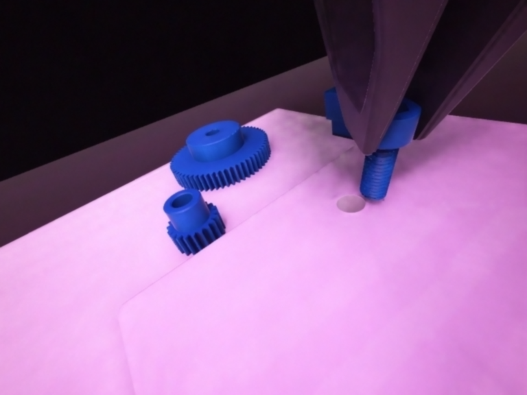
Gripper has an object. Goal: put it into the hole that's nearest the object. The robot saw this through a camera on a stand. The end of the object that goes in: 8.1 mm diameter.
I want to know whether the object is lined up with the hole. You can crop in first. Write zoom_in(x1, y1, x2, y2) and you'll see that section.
zoom_in(300, 100, 440, 240)
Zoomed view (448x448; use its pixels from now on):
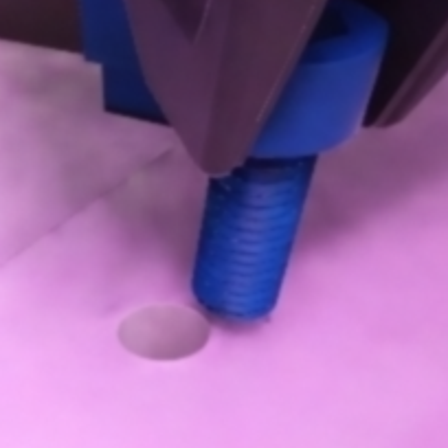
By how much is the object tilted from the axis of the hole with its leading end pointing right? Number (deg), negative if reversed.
-6
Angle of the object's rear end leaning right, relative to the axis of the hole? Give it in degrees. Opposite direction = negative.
6
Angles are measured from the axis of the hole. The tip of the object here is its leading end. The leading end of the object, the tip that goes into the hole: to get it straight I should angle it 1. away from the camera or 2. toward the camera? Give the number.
2
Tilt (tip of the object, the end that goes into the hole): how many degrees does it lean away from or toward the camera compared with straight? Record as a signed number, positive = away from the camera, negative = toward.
5°
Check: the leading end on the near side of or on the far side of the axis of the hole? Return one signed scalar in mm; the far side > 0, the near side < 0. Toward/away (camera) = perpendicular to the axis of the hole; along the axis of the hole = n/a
2.2
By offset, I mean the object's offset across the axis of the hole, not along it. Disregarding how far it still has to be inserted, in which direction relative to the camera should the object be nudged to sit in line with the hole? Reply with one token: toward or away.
toward
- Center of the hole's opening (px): [162, 330]
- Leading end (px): [233, 292]
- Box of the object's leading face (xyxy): [190, 265, 277, 321]
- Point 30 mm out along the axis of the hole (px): [158, 51]
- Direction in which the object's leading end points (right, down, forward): [0.15, 0.70, 0.70]
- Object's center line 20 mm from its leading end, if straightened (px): [243, 107]
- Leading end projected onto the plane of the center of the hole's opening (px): [231, 317]
